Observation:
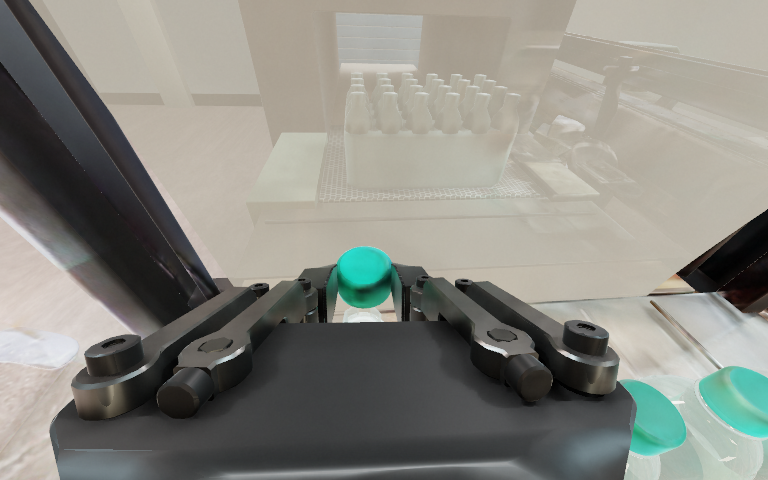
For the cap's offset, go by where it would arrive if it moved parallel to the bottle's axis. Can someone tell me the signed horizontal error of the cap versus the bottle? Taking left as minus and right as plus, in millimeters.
+2.2 mm
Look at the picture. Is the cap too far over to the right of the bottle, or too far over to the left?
right
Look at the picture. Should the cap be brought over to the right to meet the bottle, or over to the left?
left
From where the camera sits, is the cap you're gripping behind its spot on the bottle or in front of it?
Behind
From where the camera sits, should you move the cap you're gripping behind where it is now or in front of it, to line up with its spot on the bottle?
In front
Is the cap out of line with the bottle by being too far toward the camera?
No
